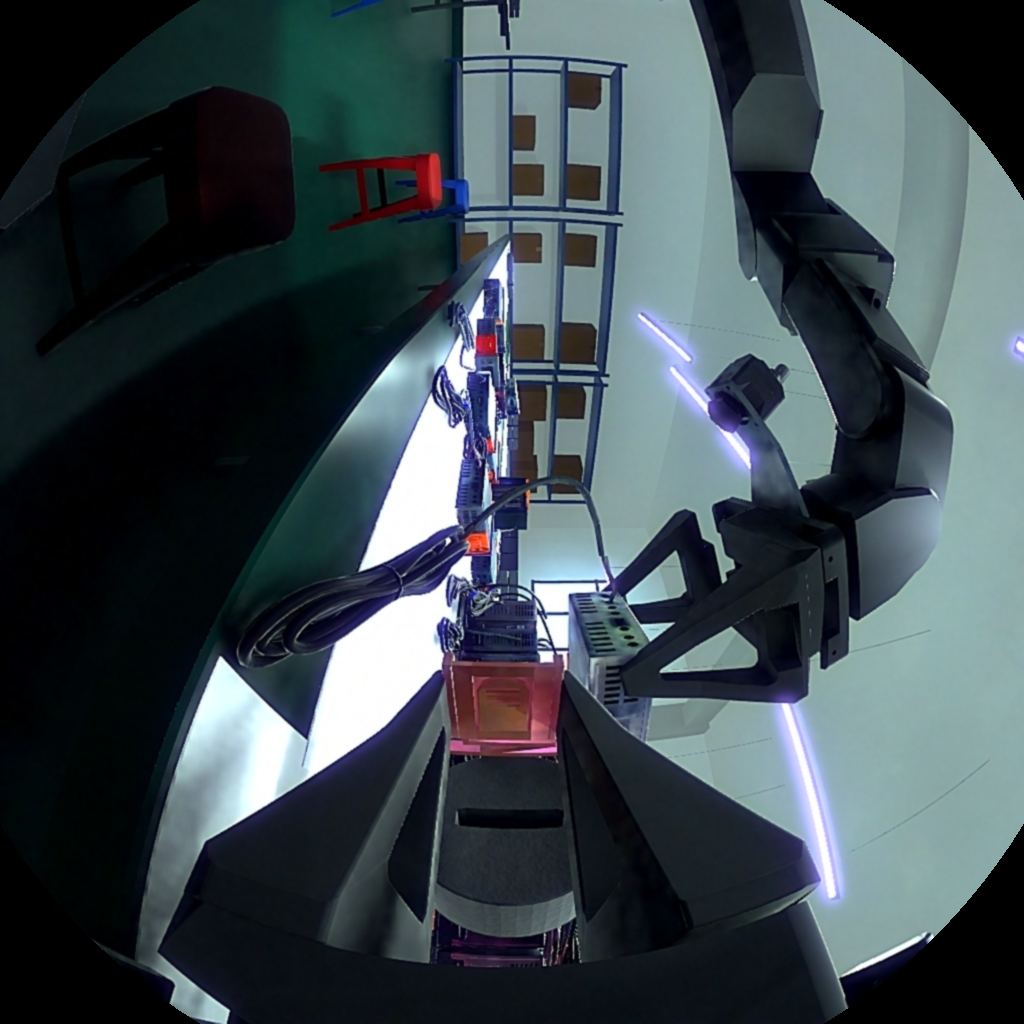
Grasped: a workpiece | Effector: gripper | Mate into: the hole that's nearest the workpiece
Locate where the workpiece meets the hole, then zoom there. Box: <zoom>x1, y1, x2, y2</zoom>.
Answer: <zoom>330, 550, 650, 870</zoom>
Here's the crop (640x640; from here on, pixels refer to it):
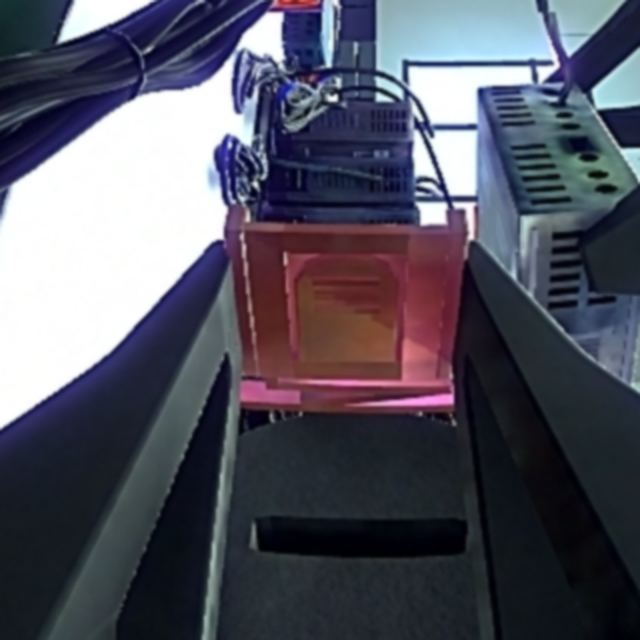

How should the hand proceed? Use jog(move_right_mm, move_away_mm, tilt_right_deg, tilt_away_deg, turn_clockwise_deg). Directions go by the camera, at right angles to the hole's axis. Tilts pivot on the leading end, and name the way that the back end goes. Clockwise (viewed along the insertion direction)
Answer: jog(2.0, 0.2, 0, 11, 0)

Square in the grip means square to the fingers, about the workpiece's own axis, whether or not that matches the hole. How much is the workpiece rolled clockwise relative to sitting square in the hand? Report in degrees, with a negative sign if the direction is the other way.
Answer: 2

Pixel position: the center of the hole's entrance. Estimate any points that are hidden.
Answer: [361, 537]

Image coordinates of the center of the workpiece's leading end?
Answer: [348, 402]

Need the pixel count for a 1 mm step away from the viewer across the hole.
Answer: 4.3

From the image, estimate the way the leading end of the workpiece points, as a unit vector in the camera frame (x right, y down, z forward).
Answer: [0.00, 0.94, 0.34]

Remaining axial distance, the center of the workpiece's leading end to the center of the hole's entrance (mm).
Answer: 33.3 mm

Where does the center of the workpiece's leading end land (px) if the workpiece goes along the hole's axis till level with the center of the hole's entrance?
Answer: [349, 538]

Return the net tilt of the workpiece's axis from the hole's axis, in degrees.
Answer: 11°
